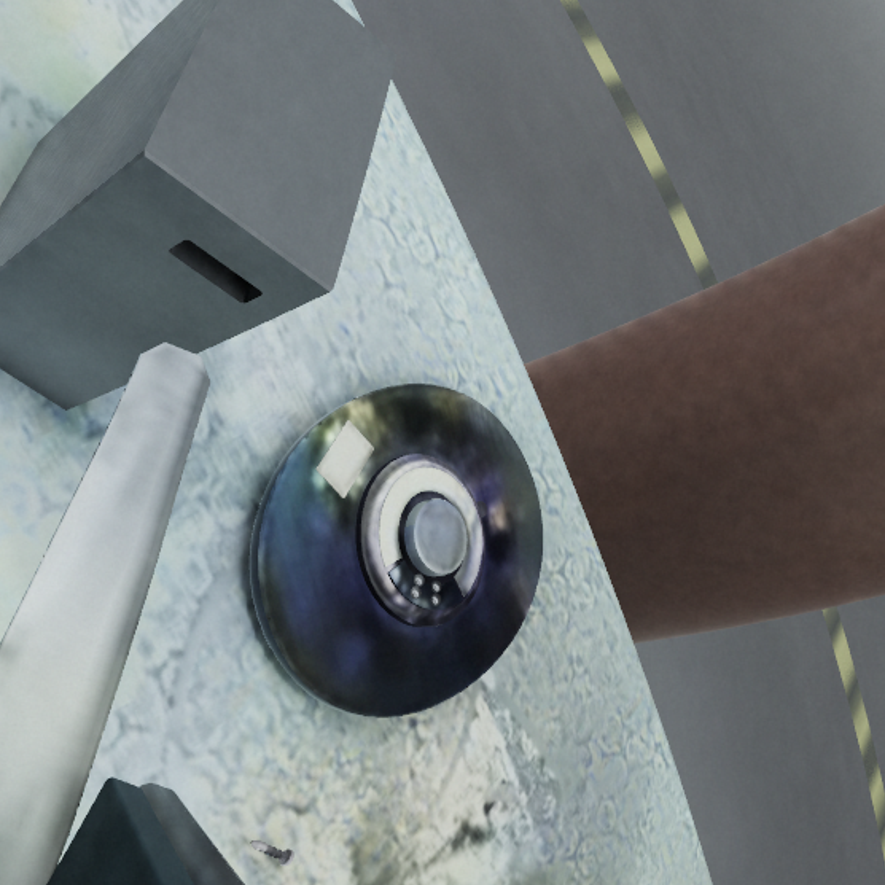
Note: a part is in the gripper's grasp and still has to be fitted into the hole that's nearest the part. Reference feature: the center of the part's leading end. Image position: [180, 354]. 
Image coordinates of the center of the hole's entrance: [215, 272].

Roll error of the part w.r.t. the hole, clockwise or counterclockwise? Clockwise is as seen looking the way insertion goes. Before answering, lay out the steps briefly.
Across its leading end, its midline runs from [153, 343] to [207, 365]
Matched to the hole, that would run from [158, 338] to [202, 370]
So it's rolled about 23° counterclockwise
Answer: Counterclockwise

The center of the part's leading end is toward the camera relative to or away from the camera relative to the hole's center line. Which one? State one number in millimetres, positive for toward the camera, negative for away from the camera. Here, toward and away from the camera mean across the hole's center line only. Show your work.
Leading end at [180, 354], hole at [215, 272]
Gap along the axis ≈ 14.9 mm
Pushed straight in, it lands at [215, 265]
Its miss has a component of 6.3 px toward the camera
Scale that way ≈ 4.02 px/mm
Offset = 6.3 / 4.02 = 1.6 mm
Answer: 1.6

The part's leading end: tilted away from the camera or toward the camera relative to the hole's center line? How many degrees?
Away, 12 deg

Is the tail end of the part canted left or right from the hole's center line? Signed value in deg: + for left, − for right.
-1

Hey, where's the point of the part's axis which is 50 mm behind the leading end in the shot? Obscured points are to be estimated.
[41, 708]

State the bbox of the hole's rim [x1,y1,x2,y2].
[166, 238, 264, 304]

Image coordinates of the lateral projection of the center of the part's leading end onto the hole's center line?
[180, 360]

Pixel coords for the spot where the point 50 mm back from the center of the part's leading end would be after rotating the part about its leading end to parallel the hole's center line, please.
[26, 721]

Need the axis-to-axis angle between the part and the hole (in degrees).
12 deg
